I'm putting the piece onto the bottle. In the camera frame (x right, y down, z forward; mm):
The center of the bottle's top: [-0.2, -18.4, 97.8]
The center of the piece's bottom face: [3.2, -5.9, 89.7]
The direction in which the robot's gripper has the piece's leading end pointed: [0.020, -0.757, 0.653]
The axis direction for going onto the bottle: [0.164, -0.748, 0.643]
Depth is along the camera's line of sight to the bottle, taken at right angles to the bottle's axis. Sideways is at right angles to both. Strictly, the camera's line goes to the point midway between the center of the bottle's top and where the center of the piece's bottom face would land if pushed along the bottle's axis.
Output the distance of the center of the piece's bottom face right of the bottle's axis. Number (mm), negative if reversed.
6

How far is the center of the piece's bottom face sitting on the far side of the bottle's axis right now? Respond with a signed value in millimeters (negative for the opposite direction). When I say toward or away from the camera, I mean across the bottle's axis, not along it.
1

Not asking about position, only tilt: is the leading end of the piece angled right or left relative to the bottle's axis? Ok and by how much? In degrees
left, 8°

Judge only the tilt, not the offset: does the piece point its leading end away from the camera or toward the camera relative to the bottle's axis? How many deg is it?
away, 1°
